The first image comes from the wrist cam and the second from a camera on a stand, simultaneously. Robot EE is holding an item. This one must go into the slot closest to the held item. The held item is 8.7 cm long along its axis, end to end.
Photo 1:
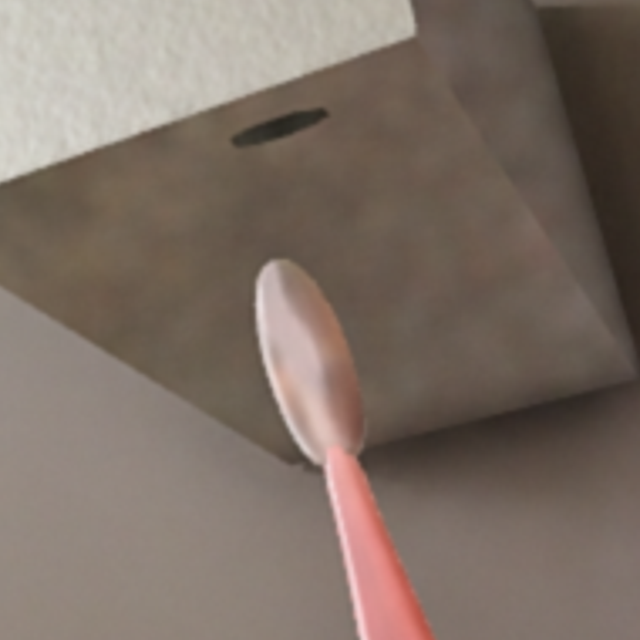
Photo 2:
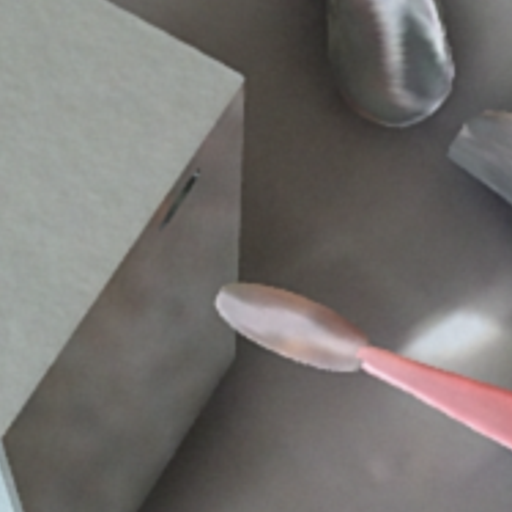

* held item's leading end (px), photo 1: x=275, y=264
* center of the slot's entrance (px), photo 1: x=279, y=128
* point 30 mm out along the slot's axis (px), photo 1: x=353, y=519
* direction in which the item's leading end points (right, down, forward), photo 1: [-0.22, -0.85, 0.49]
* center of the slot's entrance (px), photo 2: x=179, y=199
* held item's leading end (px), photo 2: x=218, y=295
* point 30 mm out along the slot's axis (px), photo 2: x=437, y=343
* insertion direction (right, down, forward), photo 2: [-0.88, -0.47, 0.09]
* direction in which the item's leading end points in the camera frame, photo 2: [-0.92, -0.38, 0.01]
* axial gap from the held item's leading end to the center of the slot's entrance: 7.4 mm
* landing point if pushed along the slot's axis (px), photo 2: x=157, y=261
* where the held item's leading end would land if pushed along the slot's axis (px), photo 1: x=260, y=181
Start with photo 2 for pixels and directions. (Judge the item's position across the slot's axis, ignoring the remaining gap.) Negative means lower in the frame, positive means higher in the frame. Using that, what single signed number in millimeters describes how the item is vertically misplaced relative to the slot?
-6.5 mm
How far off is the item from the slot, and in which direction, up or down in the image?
6.5 mm down
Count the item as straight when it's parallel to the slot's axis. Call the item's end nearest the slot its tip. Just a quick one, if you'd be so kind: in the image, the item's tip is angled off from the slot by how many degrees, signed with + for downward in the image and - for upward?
+6°
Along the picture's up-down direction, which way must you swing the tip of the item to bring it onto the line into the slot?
Upward
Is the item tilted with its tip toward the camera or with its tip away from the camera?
It's tilted 3° with its tip toward the camera.
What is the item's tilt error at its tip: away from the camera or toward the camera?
The tip is off by 3° toward the camera.
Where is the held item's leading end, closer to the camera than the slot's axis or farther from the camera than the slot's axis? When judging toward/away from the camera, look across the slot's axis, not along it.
farther
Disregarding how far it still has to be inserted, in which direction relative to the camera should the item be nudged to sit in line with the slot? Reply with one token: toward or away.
toward
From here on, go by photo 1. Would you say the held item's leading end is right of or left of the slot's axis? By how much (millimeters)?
left, 2.1 mm
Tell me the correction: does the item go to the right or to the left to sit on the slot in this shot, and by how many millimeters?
To the right, 2.1 millimeters
